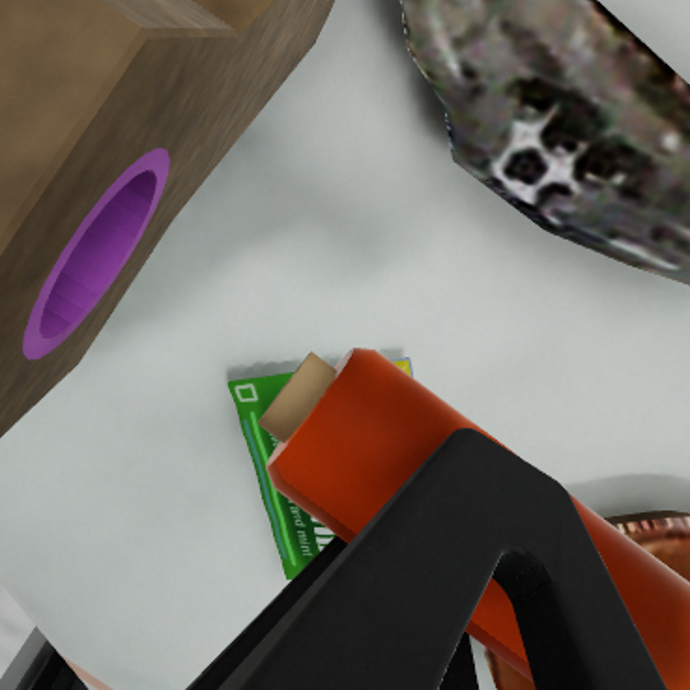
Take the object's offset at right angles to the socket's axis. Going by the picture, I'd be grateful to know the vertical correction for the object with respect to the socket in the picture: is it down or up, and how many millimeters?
Up, 1.6 mm
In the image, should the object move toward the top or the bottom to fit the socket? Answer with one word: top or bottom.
top
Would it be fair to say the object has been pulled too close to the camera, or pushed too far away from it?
pushed
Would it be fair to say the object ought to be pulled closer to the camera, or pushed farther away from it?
pulled
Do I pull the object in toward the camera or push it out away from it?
Pull it in toward the camera, 2.5 mm.
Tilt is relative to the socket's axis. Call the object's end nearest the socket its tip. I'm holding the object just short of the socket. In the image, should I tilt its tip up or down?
Down
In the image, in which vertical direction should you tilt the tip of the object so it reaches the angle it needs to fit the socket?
Down
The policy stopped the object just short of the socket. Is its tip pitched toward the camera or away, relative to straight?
Its tip is pitched away from the camera.
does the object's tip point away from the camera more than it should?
yes
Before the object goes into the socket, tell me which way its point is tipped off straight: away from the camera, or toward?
Away
